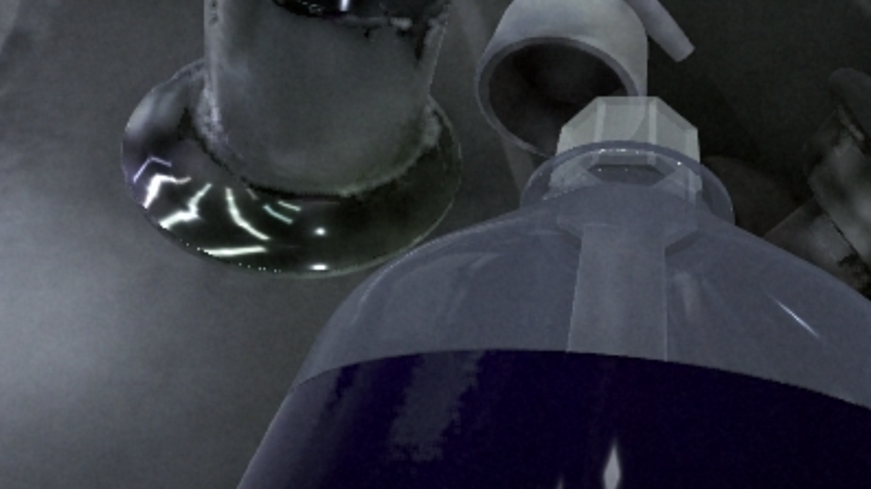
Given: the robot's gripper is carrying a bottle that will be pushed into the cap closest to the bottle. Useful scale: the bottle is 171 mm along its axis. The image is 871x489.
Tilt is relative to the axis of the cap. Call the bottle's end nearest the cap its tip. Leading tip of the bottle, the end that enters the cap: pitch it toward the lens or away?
Toward the lens
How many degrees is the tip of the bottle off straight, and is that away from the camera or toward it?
2.7°, away from the camera
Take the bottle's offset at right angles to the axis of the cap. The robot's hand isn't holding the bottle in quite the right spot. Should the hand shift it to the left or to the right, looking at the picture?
It should shift it to the left.
